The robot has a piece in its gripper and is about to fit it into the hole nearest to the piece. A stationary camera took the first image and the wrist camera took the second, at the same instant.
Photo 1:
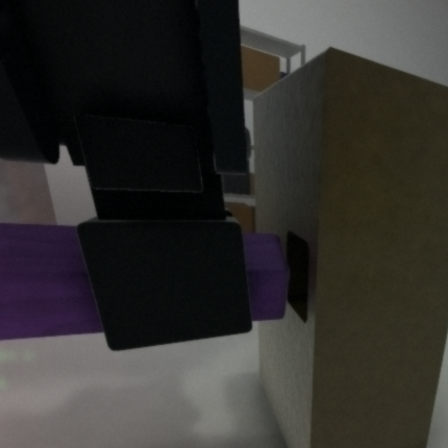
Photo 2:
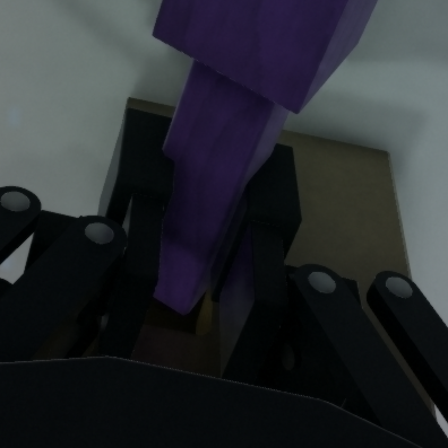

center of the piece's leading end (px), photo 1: (282, 277)
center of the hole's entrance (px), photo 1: (296, 275)
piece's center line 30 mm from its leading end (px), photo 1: (77, 280)
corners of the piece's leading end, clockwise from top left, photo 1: (279, 231), (291, 271), (285, 322), (275, 281)
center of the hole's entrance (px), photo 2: (166, 288)
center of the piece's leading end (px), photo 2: (170, 274)
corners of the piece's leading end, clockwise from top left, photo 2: (157, 232), (222, 271), (184, 321), (115, 278)
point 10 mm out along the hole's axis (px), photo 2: (179, 242)
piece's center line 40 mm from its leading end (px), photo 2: (250, 67)
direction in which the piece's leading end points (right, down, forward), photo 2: [-0.27, 0.78, 0.56]
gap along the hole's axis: 2.7 mm
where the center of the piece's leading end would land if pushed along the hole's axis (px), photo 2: (167, 286)
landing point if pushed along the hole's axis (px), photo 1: (296, 276)
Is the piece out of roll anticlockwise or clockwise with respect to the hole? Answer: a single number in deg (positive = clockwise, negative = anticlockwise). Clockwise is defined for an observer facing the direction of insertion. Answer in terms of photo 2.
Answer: 24
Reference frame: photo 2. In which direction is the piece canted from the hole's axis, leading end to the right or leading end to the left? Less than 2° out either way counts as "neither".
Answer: left
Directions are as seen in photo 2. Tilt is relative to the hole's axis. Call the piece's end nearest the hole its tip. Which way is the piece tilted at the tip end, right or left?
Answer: Left
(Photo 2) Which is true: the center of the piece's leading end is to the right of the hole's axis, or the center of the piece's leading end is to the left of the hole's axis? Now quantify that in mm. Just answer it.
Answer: 0.0 mm
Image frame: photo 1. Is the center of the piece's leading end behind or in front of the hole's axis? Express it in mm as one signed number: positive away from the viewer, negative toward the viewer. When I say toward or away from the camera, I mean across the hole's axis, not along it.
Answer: 0.2
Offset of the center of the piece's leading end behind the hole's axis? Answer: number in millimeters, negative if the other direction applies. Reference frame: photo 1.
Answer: 0.2
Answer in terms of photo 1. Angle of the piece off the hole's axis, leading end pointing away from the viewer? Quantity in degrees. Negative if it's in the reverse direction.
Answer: -4
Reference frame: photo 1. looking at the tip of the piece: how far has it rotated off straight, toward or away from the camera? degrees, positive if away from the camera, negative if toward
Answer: -4°
